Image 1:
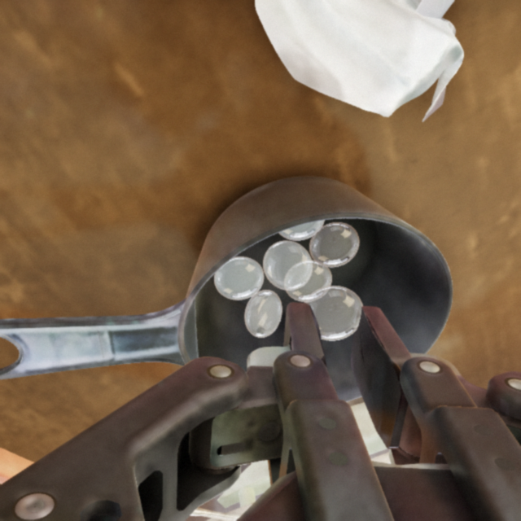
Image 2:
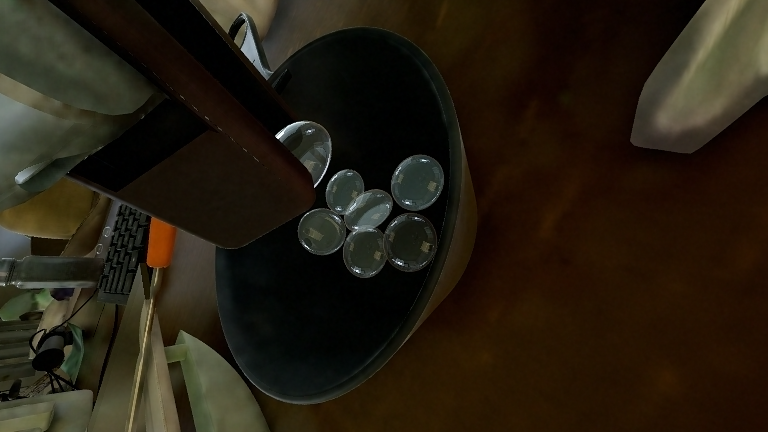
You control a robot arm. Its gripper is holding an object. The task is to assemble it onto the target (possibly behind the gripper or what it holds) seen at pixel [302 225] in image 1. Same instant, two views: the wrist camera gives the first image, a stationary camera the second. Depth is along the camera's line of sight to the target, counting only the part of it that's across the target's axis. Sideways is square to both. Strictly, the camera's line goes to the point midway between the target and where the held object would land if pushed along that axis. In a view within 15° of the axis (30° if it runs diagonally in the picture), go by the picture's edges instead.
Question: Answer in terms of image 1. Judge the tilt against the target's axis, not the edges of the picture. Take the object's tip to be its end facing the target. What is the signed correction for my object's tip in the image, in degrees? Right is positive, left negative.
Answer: -5°

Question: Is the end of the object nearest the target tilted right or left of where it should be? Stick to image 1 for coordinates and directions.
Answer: right

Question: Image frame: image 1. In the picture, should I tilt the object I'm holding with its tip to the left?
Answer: Yes

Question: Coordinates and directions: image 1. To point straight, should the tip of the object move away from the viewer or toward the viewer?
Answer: toward

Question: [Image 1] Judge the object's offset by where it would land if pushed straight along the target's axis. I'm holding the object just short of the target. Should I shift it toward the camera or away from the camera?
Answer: I should shift it toward the camera.
